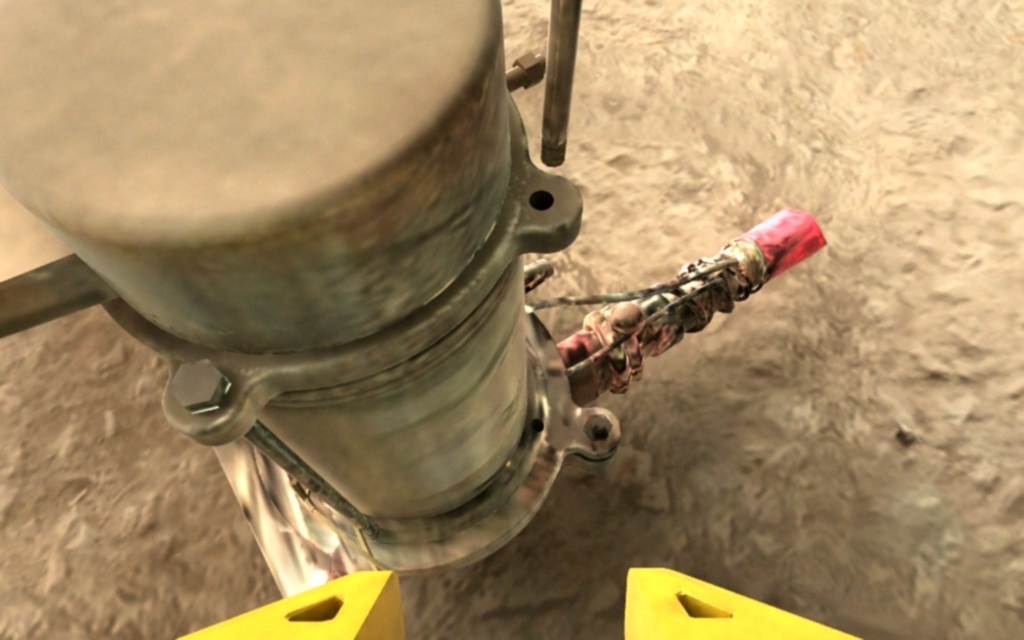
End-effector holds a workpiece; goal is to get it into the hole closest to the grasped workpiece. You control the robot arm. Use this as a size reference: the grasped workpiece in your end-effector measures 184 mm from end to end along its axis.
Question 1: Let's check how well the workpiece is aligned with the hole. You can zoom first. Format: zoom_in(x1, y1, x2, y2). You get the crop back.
zoom_in(460, 10, 690, 240)
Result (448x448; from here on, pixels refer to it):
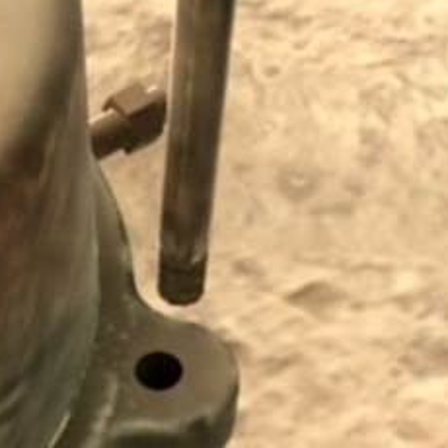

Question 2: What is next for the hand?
Move the workpiece 2.3 mm to the left and 0.6 mm away from the viewer. Then push it straight in.

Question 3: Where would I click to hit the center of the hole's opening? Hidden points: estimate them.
(158, 371)

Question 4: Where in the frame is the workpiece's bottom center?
(180, 291)

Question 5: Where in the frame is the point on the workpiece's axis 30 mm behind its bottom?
(199, 69)

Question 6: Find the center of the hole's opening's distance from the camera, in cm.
16.7 cm

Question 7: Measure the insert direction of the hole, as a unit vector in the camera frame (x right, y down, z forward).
[0.03, 0.45, 0.89]

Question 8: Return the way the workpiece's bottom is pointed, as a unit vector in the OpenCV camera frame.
[-0.01, 0.47, 0.88]

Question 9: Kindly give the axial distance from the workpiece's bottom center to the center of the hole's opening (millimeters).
15.7 mm

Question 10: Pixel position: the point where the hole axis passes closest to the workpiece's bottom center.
(160, 286)

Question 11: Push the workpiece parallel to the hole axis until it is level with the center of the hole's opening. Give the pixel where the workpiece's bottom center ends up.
(177, 375)
